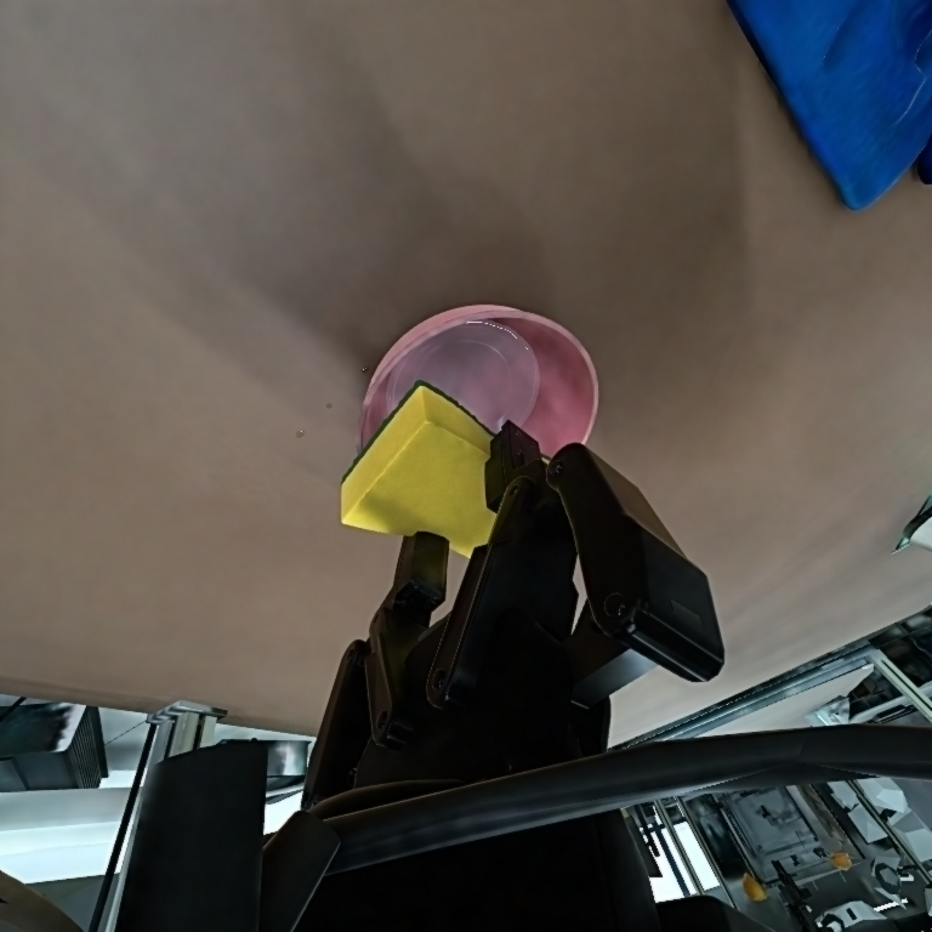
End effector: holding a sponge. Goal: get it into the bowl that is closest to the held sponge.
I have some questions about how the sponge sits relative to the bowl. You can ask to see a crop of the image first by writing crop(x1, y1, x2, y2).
crop(140, 150, 700, 710)
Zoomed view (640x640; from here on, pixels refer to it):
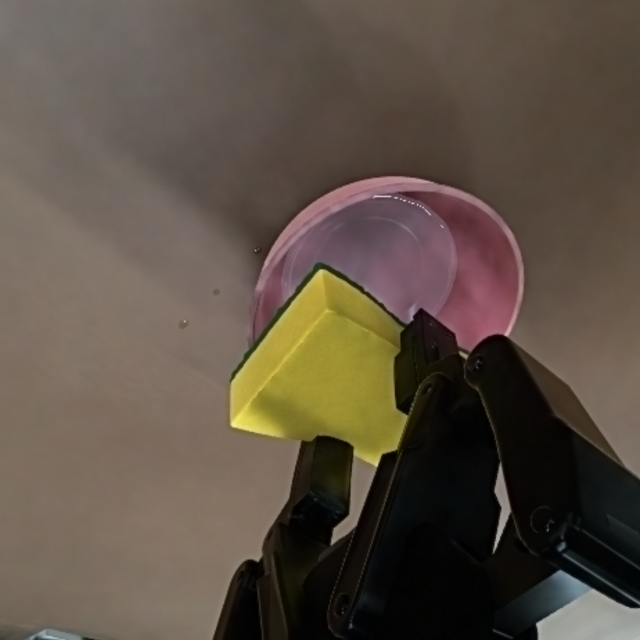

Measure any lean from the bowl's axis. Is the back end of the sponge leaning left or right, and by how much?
Left, 3°

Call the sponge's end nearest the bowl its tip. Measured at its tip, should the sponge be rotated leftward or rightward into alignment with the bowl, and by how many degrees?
Leftward, 3°

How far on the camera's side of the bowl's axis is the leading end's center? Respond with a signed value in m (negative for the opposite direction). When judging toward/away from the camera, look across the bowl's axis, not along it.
-0.0036

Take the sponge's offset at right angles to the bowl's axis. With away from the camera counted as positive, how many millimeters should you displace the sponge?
-3.6 mm

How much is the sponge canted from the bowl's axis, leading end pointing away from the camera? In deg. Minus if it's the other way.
-3

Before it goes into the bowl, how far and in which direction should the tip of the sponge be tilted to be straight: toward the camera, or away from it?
3° away from the camera
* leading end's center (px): [363, 362]
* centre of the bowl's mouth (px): [393, 327]
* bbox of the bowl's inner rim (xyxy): [256, 192, 519, 420]
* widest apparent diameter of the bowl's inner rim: 275 px
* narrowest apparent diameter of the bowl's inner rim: 213 px
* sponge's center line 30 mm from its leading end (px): [376, 411]
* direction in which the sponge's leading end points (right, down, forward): [-0.21, -0.69, 0.69]
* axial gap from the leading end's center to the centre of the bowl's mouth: 0.0110 m
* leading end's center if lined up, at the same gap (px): [399, 341]
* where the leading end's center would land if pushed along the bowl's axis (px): [358, 348]
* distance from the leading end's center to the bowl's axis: 0.0199 m
